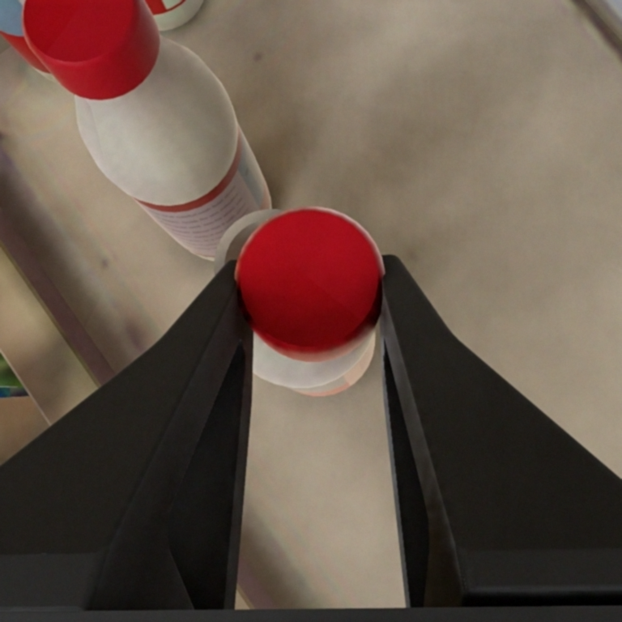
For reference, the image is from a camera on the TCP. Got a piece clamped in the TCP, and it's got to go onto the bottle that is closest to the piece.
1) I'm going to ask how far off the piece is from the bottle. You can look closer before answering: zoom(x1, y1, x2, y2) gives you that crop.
zoom(150, 110, 500, 460)
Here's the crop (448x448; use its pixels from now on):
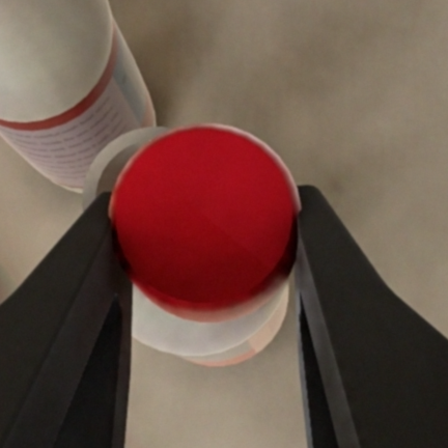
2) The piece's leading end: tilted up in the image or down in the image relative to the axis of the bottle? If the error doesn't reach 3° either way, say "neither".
neither
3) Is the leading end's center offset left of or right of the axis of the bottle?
Right
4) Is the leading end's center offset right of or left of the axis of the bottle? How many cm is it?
Right, 0.84 cm
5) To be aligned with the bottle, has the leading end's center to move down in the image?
No
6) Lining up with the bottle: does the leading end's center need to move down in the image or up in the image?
Up
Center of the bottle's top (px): (153, 197)
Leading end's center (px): (210, 233)
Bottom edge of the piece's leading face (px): (210, 323)
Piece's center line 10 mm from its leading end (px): (205, 220)
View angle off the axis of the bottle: 14°
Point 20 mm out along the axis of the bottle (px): (132, 164)
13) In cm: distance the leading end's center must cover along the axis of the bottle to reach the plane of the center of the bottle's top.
Can't tell exactly from nearly end-on: roughly 0.10 to 1.50 cm. A look from the side would settle it.
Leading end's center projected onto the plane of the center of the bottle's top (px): (211, 237)
